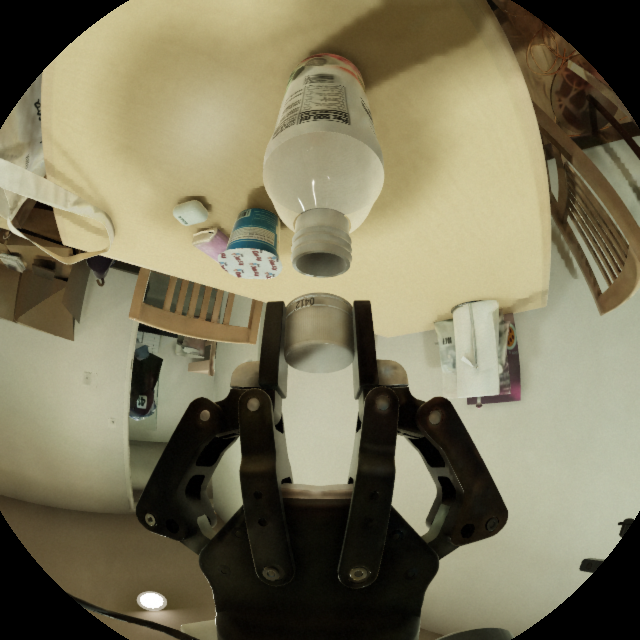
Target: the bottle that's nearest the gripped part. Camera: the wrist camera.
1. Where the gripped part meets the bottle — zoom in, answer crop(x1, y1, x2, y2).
crop(230, 210, 410, 390)
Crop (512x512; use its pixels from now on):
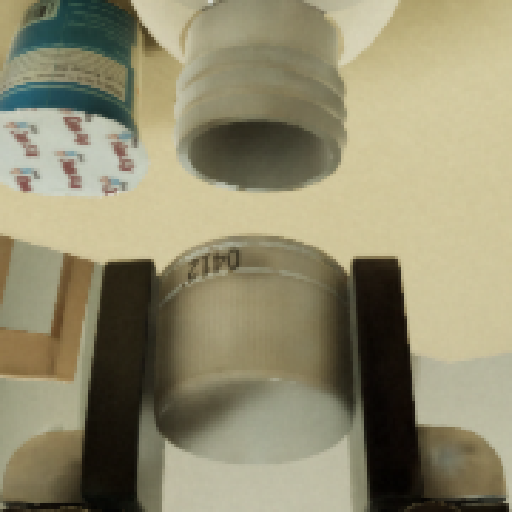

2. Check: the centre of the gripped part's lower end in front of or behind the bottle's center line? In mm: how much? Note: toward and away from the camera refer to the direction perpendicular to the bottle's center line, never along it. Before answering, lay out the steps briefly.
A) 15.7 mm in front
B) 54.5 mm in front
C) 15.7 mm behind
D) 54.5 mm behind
Leading end at (254, 298), bottle at (259, 157)
Gap along the axis ≈ 17.5 mm
Pushed straight on, it lands at (257, 200)
Its miss has a component of 42.9 px away from the viewer
Scale that way ≈ 2.74 px/mm
Offset = 42.9 / 2.74 = 15.7 mm
=> C

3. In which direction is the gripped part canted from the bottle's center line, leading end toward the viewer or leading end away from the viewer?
away

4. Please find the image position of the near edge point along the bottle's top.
(260, 113)

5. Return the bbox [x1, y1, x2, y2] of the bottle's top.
[176, 114, 342, 192]

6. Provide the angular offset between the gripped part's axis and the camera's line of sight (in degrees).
54 degrees

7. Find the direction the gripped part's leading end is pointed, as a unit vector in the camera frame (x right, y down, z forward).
[0.00, -0.82, 0.57]

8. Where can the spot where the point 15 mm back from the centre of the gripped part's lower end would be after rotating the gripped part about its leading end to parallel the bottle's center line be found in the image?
(252, 389)
